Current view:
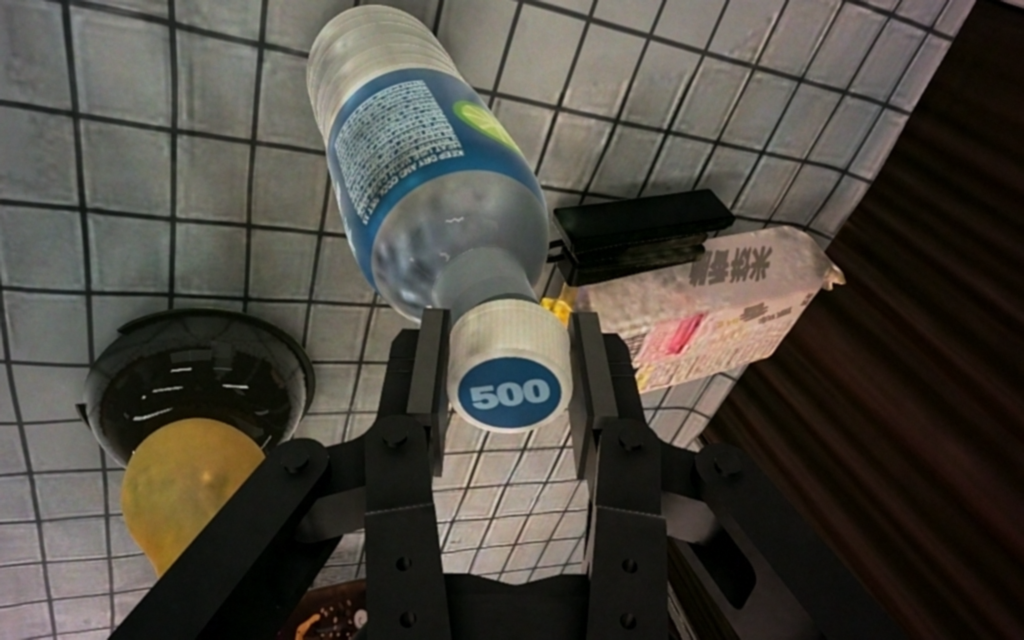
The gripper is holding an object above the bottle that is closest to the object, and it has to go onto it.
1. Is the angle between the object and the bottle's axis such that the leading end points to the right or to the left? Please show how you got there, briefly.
Leading end at (509, 345)
10 mm back along its center line: (509, 373)
If it were straight, that would be at (522, 372)
The difference has a component of 11.9 px to the left
At about 4.05 px/mm, that's 11.9 / 4.05 = 2.9 mm
Its rear end leans asin(2.9 / 10) = 17° that way, so its leading end points to the right
Final answer: Right
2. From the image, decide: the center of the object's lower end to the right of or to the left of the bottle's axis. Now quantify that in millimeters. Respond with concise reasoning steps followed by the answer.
Leading end at (509, 345), bottle at (500, 330)
Gap along the axis ≈ 6.3 mm
Pushed straight on, it lands at (501, 330)
Its miss has a component of 0.9 px to the right
Scale that way ≈ 3.77 px/mm
Offset = 0.9 / 3.77 = 0.2 mm
Final answer: 0.2 mm right
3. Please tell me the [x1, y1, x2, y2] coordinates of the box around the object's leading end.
[449, 299, 569, 387]
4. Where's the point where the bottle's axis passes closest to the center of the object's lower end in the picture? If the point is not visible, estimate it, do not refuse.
(508, 346)
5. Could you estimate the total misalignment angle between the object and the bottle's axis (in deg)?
18
